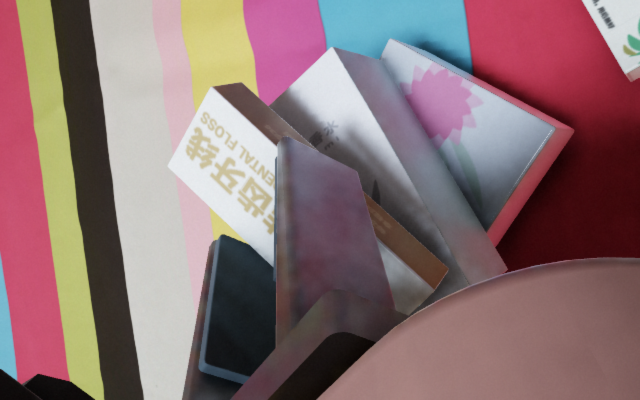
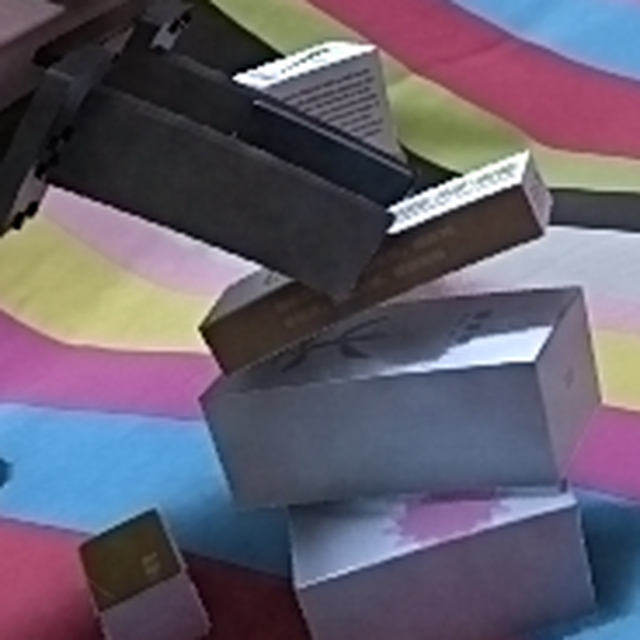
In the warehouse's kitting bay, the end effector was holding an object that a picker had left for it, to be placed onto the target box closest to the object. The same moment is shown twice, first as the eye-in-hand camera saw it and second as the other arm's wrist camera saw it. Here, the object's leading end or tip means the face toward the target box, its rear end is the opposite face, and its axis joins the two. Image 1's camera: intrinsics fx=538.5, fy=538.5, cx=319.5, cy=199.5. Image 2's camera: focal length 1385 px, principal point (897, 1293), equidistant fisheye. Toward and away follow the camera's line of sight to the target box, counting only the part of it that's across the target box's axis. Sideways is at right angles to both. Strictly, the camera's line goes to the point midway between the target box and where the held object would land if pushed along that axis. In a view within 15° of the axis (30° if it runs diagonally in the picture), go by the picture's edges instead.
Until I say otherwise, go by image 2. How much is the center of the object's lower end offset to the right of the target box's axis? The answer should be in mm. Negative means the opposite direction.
3
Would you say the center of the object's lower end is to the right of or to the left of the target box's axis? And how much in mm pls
3 mm right
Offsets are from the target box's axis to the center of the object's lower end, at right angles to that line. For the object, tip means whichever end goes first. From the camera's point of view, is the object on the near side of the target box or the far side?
The far side.
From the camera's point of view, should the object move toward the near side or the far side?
Toward the near side.
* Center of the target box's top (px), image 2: (388, 335)
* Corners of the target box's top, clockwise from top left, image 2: (267, 319), (584, 284), (533, 360), (194, 399)
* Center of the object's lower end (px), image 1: (313, 207)
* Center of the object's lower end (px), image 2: (388, 284)
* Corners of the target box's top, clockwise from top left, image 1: (246, 123), (332, 43), (476, 292), (361, 348)
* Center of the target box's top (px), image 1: (347, 197)
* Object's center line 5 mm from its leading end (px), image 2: (379, 267)
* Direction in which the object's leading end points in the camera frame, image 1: [0.44, -0.28, 0.85]
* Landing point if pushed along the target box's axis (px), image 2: (398, 325)
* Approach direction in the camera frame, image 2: [-0.01, 0.43, 0.90]
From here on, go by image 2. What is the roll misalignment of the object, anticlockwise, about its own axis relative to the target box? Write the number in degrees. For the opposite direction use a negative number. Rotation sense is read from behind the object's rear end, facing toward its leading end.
14
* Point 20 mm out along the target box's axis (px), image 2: (370, 262)
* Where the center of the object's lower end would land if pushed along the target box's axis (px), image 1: (334, 204)
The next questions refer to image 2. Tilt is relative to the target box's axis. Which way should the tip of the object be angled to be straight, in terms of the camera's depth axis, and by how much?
Away from the camera, 6°
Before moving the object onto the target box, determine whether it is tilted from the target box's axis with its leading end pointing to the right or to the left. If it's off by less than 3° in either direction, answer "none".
Right
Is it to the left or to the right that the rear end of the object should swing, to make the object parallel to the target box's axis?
Right
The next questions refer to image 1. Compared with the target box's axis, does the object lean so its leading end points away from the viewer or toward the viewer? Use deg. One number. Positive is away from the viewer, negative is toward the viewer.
6
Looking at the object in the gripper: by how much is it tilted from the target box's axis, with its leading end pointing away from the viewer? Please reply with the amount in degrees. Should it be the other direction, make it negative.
6
